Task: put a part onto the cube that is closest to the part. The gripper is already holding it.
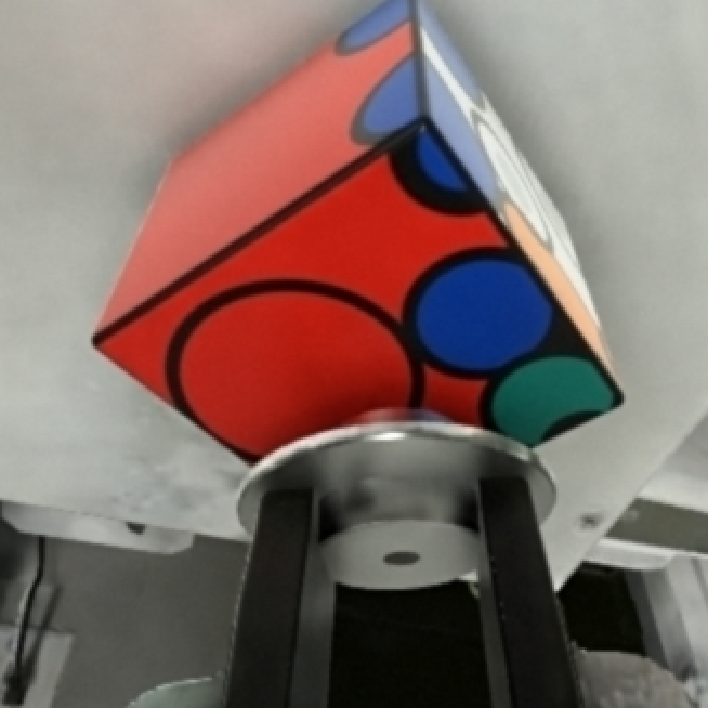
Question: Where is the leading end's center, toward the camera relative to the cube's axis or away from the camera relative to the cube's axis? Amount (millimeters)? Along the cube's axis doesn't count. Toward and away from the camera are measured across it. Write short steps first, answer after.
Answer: Leading end at (397, 442), cube at (376, 378)
Gap along the axis ≈ 5.2 mm
Pushed straight on, it lands at (396, 417)
Its miss has a component of 39.8 px away from the camera
Scale that way ≈ 4.89 px/mm
Offset = 39.8 / 4.89 = 8.1 mm
Answer: Away, 8.1 mm

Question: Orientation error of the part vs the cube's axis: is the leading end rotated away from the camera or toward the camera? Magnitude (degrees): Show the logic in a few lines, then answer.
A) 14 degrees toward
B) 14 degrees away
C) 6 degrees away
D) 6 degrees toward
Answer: Leading end at (397, 442)
10 mm back along its center line: (399, 503)
If it were straight, that would be at (398, 494)
The difference has a component of 11.2 px away from the camera
At about 4.6 px/mm, that's 11.2 / 4.6 = 2.4 mm
Its rear end leans asin(2.4 / 10) = 14° that way, so its leading end points toward the camera
Answer: A

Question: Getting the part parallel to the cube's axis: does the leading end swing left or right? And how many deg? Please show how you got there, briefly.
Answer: Leading end at (397, 442)
10 mm back along its center line: (399, 503)
If it were straight, that would be at (398, 494)
The difference has a component of 1.1 px right
At about 7.15 px/mm, that's 1.1 / 7.15 = 0.2 mm
Its rear end leans asin(0.2 / 10) = 1° that way, so its leading end points left
Answer: Right, 1 degree
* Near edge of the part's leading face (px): (398, 406)
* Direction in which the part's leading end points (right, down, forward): [-0.08, -0.83, 0.56]
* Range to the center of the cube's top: 11.3 cm
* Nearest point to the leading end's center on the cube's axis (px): (376, 402)
